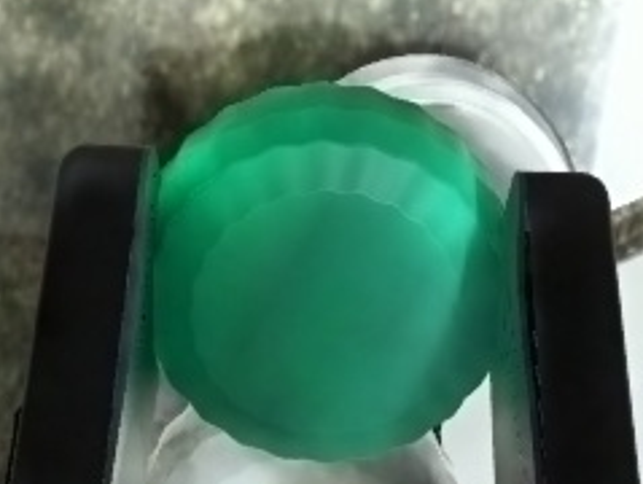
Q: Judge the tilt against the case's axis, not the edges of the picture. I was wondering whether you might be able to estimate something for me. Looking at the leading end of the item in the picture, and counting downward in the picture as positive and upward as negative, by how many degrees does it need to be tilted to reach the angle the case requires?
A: +14°
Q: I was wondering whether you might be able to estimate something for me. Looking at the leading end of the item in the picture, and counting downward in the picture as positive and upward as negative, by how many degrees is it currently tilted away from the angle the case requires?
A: -14°
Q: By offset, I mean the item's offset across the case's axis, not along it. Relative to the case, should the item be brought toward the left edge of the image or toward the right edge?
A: It should be brought toward the right edge.
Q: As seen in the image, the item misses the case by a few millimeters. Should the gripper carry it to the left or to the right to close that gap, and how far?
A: To the right, 10 mm
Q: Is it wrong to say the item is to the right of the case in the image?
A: Yes
